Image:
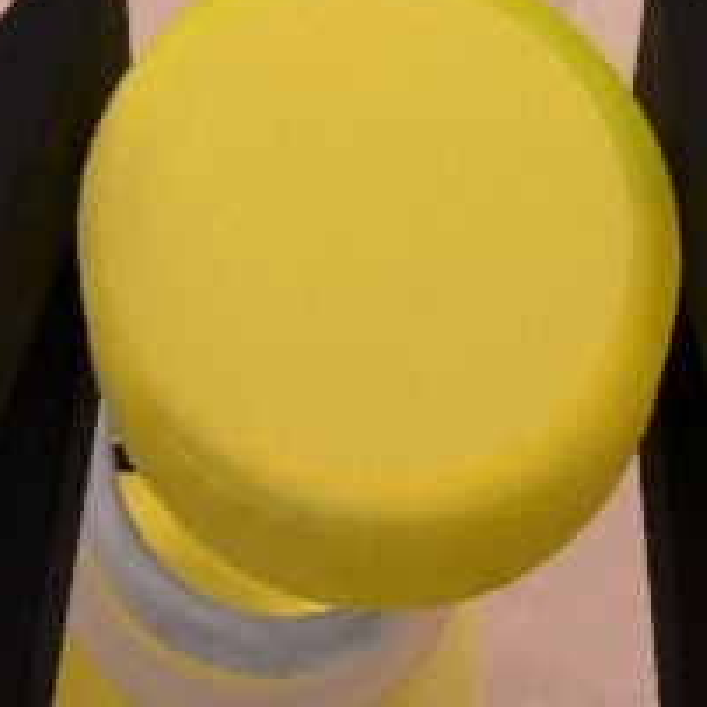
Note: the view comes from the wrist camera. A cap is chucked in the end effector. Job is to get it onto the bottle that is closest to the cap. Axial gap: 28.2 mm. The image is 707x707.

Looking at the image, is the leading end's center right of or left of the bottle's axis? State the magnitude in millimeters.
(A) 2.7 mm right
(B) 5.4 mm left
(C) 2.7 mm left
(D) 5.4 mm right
A
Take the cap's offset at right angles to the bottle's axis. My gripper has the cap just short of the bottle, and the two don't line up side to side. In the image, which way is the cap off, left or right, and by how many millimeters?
Right, 2.7 mm
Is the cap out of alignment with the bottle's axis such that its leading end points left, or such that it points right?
right
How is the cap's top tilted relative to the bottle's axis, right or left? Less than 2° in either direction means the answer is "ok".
left
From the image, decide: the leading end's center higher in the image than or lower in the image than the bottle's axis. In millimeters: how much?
0.5 mm higher
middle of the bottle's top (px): [272, 436]
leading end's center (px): [370, 310]
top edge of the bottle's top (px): [264, 245]
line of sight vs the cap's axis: 15°
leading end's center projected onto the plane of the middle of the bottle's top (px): [312, 429]
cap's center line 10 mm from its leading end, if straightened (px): [396, 256]
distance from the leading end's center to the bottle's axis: 2.7 mm
